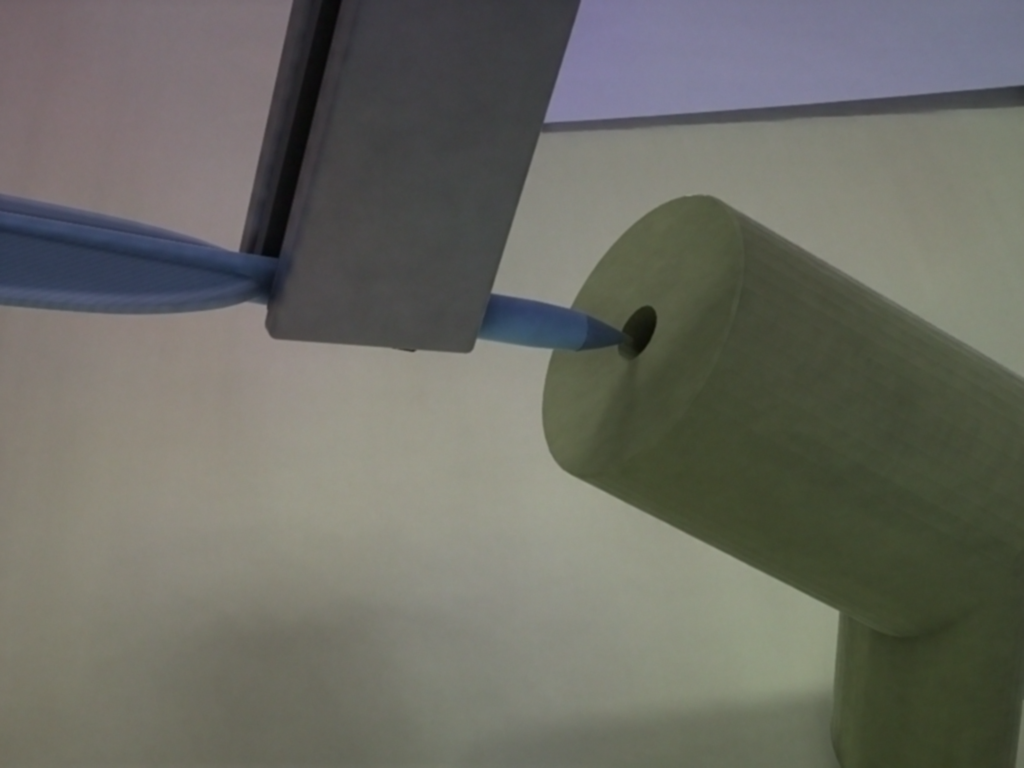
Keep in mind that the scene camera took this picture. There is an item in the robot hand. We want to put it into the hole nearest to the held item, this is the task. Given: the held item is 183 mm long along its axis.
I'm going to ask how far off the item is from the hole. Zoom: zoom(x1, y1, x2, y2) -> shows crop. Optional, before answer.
zoom(440, 180, 730, 470)
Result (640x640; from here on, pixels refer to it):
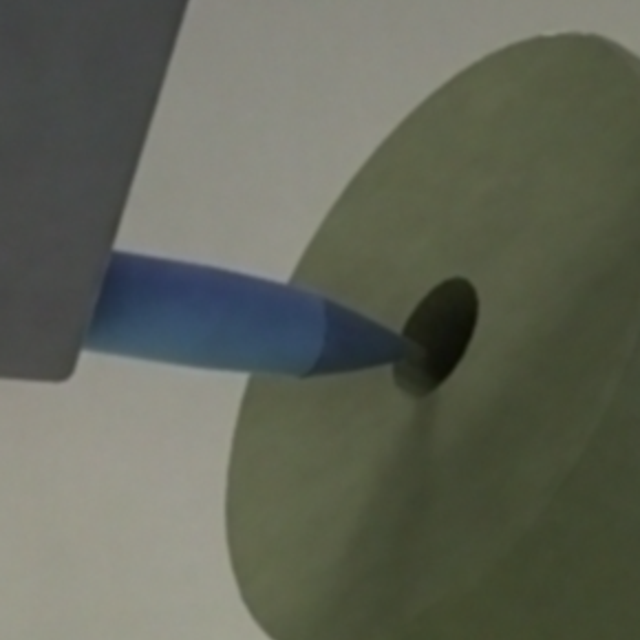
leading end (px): [425, 352]
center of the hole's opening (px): [435, 337]
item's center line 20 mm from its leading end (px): [159, 312]
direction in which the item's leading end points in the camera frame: [0.88, 0.12, 0.46]
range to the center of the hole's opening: 41.8 cm
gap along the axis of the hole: 1 mm
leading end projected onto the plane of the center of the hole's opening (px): [441, 361]
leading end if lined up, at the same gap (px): [419, 329]
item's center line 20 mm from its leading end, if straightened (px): [188, 223]
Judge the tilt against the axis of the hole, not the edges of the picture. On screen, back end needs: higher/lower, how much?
Higher, 17°
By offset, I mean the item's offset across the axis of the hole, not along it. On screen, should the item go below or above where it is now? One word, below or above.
above
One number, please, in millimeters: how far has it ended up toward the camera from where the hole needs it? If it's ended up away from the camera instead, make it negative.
+2 mm
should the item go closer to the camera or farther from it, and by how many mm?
farther from the camera, 2 mm
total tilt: 17 degrees
